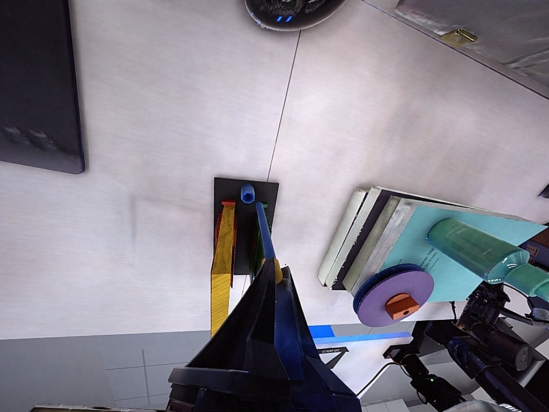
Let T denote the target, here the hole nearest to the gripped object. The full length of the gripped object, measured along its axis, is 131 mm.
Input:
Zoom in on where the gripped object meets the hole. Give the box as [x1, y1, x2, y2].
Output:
[220, 150, 320, 250]
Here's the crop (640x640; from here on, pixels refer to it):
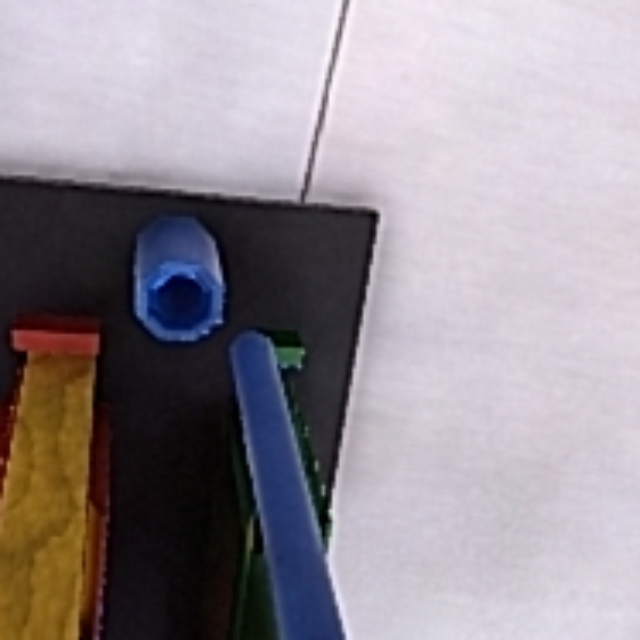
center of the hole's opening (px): (180, 302)
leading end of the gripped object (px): (250, 345)
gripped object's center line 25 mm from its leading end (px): (262, 400)
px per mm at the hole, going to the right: 4.7
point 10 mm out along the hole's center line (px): (182, 321)
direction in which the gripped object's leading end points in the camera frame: [-0.17, -0.45, 0.88]
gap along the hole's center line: 1 mm
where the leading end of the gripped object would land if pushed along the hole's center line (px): (249, 342)
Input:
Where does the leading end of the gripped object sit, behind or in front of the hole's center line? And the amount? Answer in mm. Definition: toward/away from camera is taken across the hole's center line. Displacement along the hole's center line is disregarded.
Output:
behind, 12 mm
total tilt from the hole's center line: 1.0°
